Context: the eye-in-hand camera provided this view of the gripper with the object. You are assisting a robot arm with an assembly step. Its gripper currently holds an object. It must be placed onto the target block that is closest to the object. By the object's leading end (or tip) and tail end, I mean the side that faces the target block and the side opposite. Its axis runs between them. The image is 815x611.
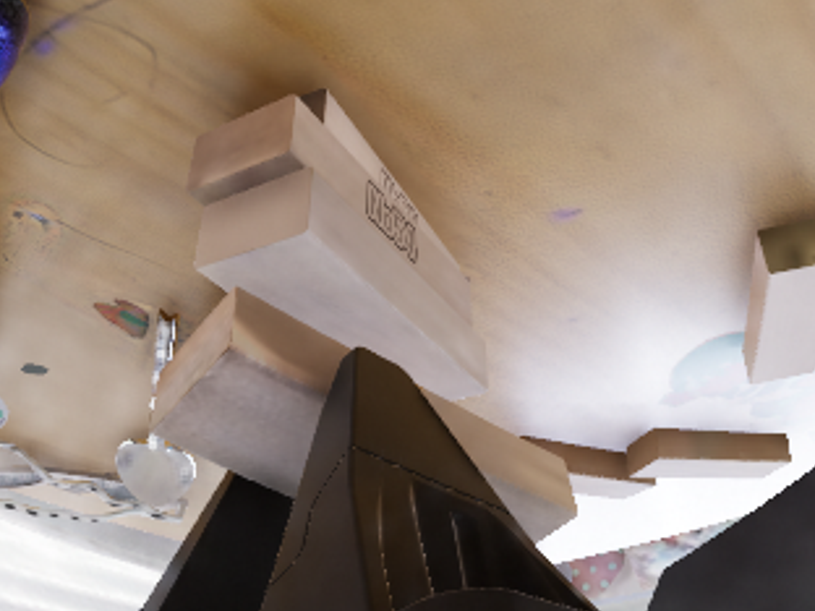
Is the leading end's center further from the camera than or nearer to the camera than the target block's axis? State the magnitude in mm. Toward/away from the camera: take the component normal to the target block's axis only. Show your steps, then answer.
Leading end at (376, 422), target block at (359, 340)
Gap along the axis ≈ 22.4 mm
Pushed straight on, it lands at (378, 314)
Its miss has a component of 27.1 px nearer to the camera
Scale that way ≈ 2.38 px/mm
Offset = 27.1 / 2.38 = 11.4 mm
=> nearer, 11.4 mm
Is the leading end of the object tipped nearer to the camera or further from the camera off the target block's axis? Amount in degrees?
further, 20 degrees
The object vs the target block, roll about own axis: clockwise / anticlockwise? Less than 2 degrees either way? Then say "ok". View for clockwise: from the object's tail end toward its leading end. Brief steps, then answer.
Across its leading end, its midline runs from (195, 329) to (519, 489)
Matched to the target block, that would run from (252, 286) to (467, 518)
So it's rolled about 20° anticlockwise
=> anticlockwise
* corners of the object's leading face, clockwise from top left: (236, 282), (564, 457), (478, 519), (158, 372)
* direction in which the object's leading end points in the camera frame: [-0.04, -0.54, 0.84]
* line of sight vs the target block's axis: 63 degrees
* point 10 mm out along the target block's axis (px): (357, 385)
